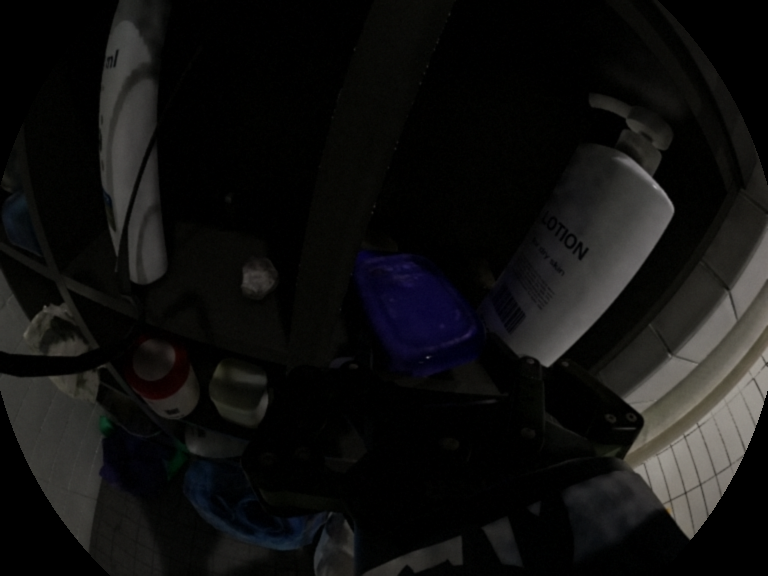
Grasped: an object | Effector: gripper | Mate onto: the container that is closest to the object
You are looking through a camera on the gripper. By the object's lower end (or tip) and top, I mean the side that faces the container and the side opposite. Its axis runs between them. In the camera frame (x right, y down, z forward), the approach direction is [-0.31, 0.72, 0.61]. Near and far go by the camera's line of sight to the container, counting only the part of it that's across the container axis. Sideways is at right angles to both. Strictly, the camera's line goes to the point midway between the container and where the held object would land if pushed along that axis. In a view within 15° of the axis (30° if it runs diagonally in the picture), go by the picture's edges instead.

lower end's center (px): [410, 306]
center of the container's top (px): [406, 292]
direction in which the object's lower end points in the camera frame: [-0.03, 0.79, 0.61]
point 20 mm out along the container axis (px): [416, 273]
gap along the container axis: 15 mm
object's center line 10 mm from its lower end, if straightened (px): [416, 295]
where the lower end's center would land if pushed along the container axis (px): [403, 320]
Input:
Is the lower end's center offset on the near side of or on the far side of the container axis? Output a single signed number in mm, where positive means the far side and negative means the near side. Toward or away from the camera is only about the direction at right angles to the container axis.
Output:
-31
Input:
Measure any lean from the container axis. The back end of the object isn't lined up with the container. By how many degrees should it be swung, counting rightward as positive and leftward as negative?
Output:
+16°
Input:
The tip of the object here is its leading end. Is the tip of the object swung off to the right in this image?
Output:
Yes.
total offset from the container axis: 32 mm
